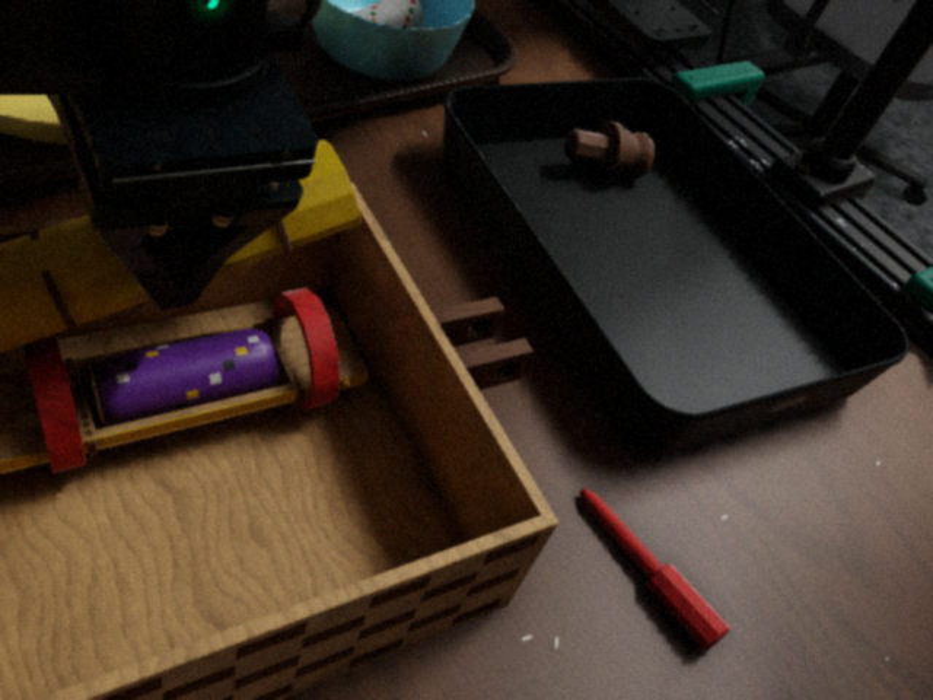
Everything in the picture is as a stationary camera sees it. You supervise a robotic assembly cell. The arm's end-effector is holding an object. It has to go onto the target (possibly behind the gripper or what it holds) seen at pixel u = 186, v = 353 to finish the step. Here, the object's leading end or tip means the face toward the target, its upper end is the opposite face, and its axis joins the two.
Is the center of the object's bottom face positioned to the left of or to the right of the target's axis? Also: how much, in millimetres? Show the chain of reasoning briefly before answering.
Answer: Leading end at (167, 249), target at (186, 353)
Gap along the axis ≈ 32.3 mm
Pushed straight on, it lands at (169, 304)
Its miss has a component of 15.5 px to the left
Scale that way ≈ 2.52 px/mm
Offset = 15.5 / 2.52 = 6.2 mm
Final answer: Left, 6.2 mm
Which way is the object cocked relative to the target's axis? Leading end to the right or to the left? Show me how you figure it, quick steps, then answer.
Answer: Leading end at (167, 249)
10 mm back along its center line: (161, 233)
If it were straight, that would be at (167, 230)
The difference has a component of 5.9 px to the left
At about 2.72 px/mm, that's 5.9 / 2.72 = 2.2 mm
Its upper end leans asin(2.2 / 10) = 13° that way, so its leading end points to the right
Final answer: Right
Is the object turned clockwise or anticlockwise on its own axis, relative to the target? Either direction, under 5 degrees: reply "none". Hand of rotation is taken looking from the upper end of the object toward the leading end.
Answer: none
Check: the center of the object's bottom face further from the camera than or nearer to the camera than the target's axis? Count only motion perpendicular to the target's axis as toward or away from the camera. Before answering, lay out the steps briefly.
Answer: Leading end at (167, 249), target at (186, 353)
Gap along the axis ≈ 32.3 mm
Pushed straight on, it lands at (169, 304)
Its miss has a component of 49.4 px further from the camera
Scale that way ≈ 1.78 px/mm
Offset = 49.4 / 1.78 = 27.8 mm
Final answer: Further
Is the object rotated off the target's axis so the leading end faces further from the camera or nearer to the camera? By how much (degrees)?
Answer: Further, 8 degrees
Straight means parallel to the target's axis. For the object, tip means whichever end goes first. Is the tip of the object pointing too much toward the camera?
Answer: No
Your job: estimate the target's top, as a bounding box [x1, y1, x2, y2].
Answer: [104, 331, 262, 377]
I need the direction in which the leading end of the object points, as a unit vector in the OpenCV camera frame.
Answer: [-0.05, 0.51, 0.86]
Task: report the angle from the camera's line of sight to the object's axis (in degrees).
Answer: 40 degrees
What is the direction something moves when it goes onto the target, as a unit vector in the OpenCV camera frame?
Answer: [-0.23, 0.65, 0.72]
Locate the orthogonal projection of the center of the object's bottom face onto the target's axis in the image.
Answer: (185, 299)
